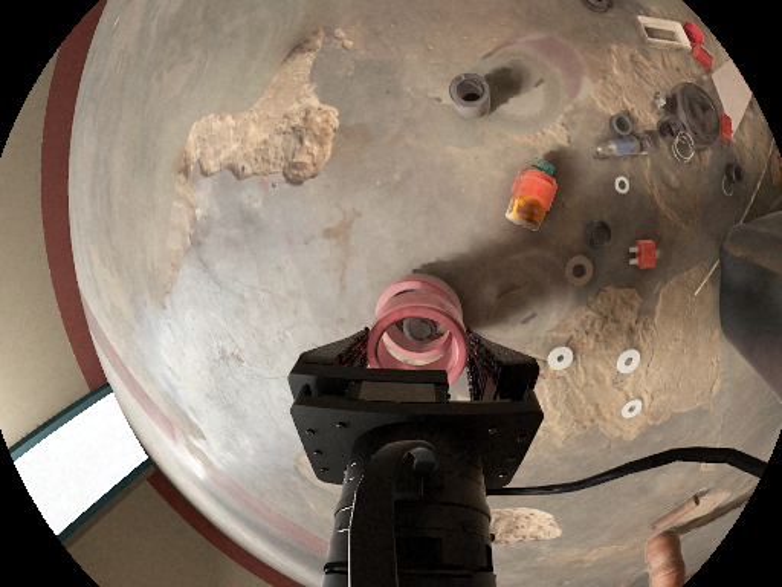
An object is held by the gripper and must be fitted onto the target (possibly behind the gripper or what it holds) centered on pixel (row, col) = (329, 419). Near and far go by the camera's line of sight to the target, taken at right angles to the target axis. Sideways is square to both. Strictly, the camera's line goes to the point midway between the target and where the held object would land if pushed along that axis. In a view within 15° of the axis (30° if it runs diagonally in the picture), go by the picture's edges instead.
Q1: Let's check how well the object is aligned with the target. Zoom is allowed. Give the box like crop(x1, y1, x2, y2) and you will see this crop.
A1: crop(320, 230, 480, 390)
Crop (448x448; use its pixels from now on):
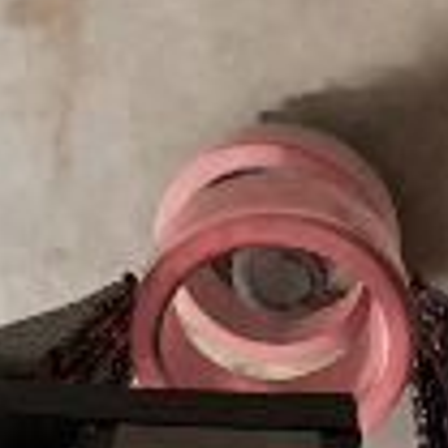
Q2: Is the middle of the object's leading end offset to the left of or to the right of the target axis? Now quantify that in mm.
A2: 1 mm right
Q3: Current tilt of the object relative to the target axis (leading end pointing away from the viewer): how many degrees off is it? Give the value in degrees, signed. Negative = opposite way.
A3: 6.5
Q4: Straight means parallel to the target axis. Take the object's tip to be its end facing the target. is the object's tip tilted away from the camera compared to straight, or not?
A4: yes
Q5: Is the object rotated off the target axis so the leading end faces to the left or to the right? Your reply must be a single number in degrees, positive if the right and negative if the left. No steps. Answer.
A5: -12.6
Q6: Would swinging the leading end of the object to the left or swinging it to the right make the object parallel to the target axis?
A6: right
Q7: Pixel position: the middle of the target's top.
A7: (279, 279)
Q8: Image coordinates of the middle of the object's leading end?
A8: (273, 294)
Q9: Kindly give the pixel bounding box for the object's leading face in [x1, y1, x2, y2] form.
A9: [144, 171, 402, 400]
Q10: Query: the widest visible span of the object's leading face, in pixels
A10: 259
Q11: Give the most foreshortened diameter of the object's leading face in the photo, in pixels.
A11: 228
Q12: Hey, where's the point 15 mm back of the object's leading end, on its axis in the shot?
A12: (273, 321)
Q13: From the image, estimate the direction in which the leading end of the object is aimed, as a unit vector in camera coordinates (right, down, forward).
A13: [0.09, -0.32, 0.94]
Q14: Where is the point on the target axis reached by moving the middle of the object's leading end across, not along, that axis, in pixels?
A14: (271, 293)
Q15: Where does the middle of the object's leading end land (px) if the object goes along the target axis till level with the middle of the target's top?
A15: (281, 280)
